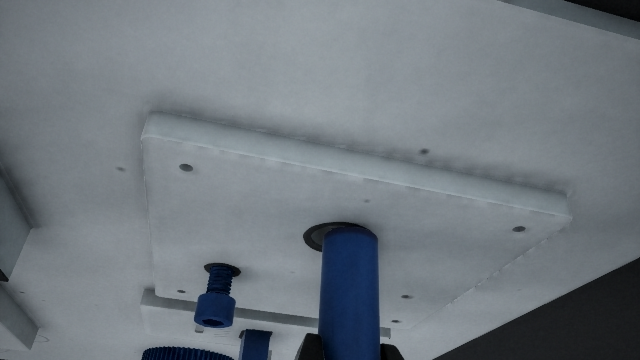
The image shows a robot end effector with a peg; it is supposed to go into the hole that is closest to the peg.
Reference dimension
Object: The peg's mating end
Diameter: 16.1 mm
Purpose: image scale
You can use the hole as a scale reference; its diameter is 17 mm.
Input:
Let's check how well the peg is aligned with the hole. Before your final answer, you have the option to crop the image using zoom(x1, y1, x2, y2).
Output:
zoom(230, 160, 430, 360)
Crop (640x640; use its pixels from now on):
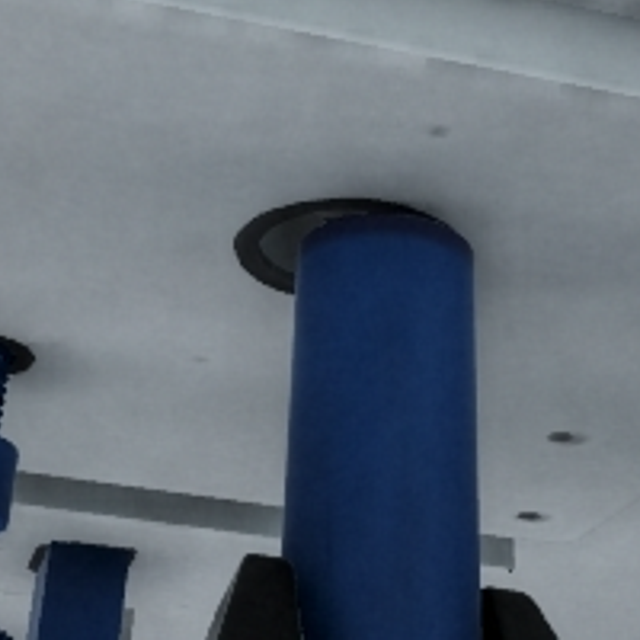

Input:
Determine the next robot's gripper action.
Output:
Shift the peg 3 mm left and 3 mm to the far side. Then guide it straight in.

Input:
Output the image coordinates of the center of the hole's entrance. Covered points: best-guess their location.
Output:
(349, 254)

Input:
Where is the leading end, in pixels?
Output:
(385, 251)

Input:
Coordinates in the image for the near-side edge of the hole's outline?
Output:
(350, 210)

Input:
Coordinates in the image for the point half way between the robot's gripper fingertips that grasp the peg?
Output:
(390, 591)

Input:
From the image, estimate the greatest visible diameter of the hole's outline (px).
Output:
183 px

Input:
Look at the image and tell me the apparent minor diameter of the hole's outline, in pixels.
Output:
82 px

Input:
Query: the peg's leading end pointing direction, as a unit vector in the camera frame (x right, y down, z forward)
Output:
[0.05, -0.83, 0.56]

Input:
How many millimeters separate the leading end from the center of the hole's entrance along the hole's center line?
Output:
1 mm

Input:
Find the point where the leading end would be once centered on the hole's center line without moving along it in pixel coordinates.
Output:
(349, 266)

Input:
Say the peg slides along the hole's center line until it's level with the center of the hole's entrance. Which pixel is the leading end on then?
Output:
(385, 239)

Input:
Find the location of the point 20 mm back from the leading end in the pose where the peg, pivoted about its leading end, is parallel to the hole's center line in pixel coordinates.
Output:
(380, 465)
